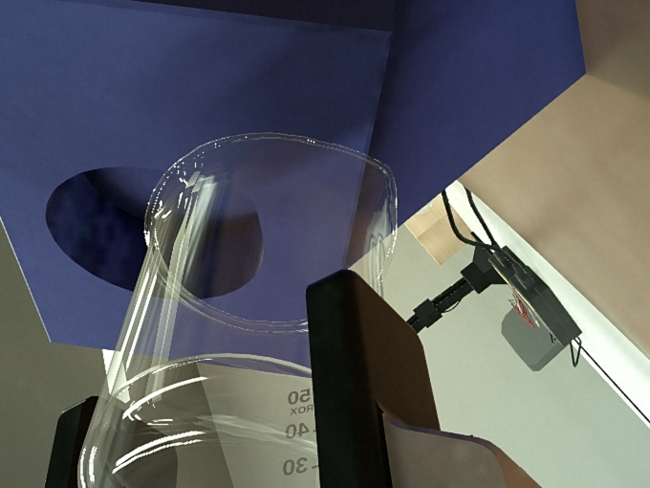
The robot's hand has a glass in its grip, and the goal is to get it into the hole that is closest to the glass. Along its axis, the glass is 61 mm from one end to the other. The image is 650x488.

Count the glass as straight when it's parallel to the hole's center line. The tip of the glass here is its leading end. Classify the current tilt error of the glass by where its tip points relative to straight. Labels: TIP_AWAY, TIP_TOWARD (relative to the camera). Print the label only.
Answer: TIP_AWAY
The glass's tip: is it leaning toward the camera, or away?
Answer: away
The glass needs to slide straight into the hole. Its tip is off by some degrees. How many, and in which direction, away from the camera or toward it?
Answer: 15 degrees, away from the camera.
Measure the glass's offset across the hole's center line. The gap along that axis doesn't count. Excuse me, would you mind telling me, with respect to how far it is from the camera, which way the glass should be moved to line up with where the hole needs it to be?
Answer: Farther from the camera
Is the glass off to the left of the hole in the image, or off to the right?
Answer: It's off to the right.
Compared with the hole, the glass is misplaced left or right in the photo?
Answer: Right
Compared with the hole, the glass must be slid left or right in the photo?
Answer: Left
